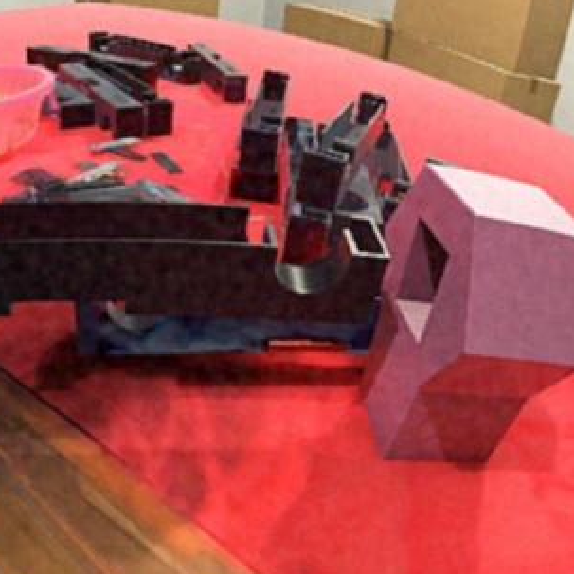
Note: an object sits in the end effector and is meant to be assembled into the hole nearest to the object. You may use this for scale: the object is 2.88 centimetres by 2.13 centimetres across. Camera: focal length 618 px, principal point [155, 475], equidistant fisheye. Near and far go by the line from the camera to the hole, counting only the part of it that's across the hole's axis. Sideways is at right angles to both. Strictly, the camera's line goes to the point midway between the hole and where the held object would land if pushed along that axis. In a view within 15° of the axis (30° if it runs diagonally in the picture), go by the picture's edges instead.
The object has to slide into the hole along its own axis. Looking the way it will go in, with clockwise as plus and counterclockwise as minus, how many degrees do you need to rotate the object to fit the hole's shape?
-9.1°

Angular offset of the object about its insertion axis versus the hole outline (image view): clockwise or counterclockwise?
clockwise

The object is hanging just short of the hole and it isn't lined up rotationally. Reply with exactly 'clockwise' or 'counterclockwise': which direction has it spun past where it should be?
clockwise

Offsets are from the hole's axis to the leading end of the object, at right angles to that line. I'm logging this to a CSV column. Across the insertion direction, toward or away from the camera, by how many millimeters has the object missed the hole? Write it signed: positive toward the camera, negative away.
-9.3

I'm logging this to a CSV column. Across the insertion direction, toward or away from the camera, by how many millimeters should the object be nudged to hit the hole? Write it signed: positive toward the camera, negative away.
9.3

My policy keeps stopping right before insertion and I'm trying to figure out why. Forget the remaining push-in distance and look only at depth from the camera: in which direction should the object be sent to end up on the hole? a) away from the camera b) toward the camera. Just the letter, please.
b
